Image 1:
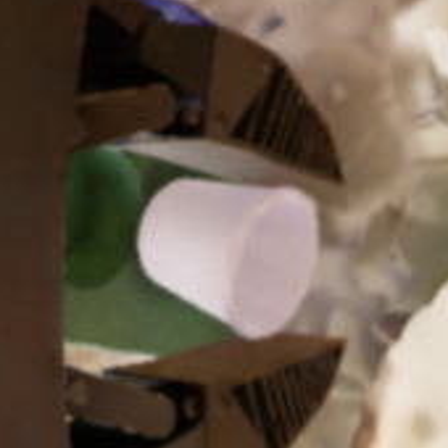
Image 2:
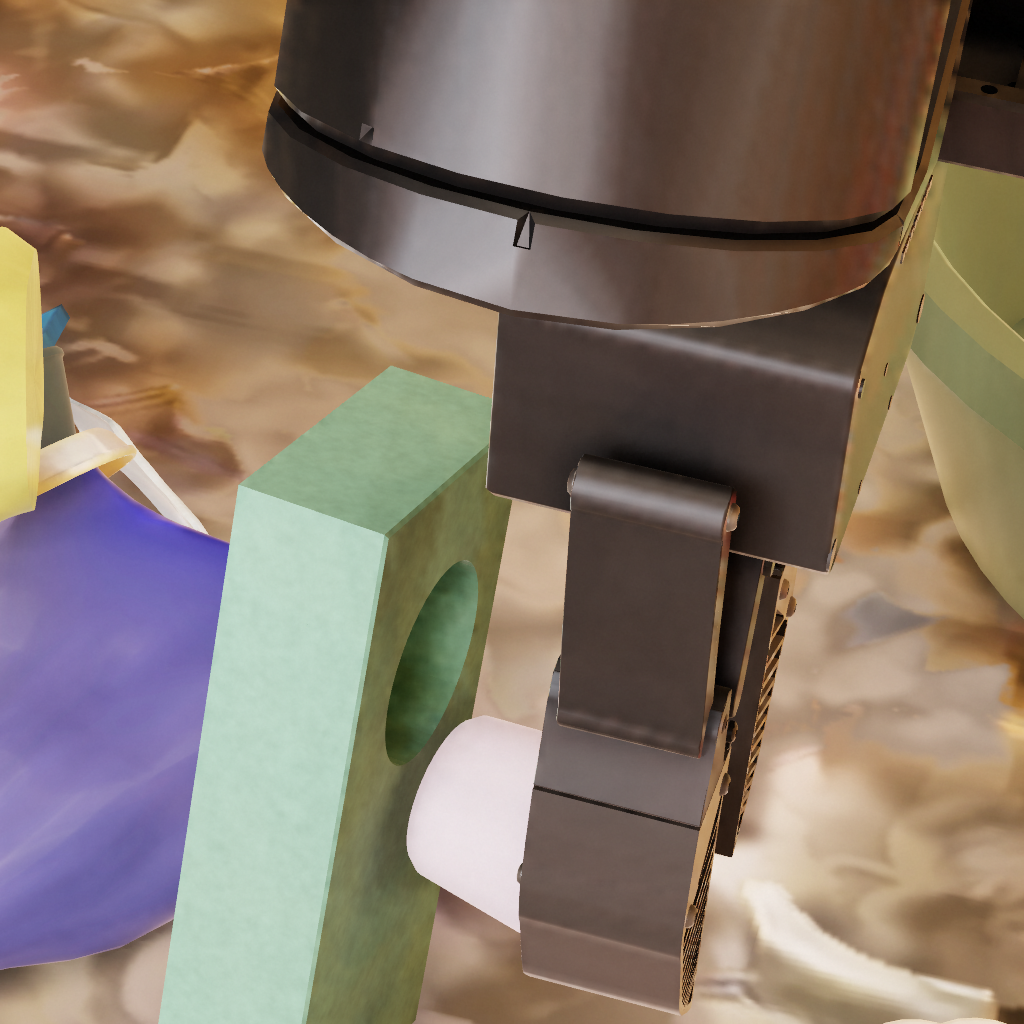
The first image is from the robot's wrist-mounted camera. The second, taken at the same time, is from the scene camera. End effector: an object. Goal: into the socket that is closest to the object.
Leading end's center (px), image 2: (445, 791)
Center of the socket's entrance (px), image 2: (432, 663)
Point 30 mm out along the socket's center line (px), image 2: (591, 719)
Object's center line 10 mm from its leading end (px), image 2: (494, 812)
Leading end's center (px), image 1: (171, 230)
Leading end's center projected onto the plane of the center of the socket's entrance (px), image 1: (158, 227)
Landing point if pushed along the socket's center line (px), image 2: (418, 781)
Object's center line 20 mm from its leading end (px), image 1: (225, 248)
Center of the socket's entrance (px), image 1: (95, 217)

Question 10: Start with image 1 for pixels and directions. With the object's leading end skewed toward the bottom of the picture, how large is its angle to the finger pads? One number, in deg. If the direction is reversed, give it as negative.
-14

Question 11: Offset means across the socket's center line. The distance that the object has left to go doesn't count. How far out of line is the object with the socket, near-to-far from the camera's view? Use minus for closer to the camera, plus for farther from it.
+26.2 mm

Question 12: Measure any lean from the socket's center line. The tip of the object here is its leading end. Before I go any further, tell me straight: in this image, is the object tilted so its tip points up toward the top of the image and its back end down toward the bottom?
Yes

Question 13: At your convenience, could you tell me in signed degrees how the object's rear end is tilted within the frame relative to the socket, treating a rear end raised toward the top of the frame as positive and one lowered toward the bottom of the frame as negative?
-5°

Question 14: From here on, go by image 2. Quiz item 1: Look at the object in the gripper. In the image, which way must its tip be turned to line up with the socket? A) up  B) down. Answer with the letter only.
B
